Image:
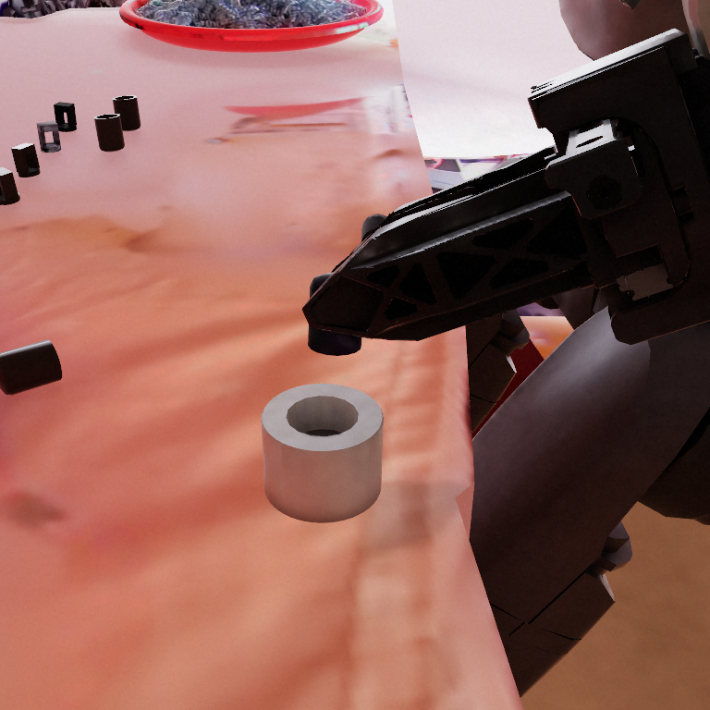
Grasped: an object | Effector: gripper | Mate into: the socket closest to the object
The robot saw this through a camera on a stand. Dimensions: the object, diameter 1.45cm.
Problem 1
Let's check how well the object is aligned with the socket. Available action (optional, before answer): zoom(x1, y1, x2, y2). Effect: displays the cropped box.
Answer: zoom(260, 330, 420, 490)
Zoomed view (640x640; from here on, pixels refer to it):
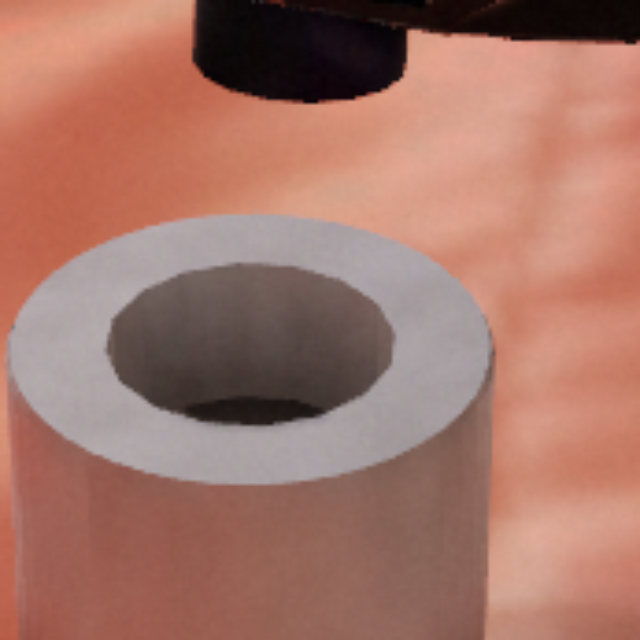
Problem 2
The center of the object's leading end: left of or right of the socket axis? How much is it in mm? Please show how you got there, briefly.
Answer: Bottom at [300, 60], socket at [250, 341]
Gap along the axis ≈ 22.5 mm
Pushed straight in, it lands at [299, 332]
Its miss has a component of 48.9 px right
Scale that way ≈ 13.98 px/mm
Offset = 48.9 / 13.98 = 3.5 mm
=> right, 3.5 mm
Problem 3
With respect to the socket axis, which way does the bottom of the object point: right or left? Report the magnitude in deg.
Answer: left, 2°
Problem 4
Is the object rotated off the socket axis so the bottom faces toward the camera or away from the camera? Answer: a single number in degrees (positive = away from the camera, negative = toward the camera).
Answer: -7
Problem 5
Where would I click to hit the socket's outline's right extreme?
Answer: [396, 341]
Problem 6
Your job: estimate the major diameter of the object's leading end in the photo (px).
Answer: 214 px
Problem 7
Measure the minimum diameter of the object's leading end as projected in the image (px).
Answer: 83 px
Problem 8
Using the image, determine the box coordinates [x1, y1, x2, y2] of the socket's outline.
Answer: [107, 263, 393, 425]
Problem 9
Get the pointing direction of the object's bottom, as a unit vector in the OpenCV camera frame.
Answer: [-0.05, 0.92, 0.40]
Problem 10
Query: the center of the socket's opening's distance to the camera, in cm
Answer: 26.8 cm
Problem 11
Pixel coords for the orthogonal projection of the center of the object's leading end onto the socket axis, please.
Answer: [248, 68]
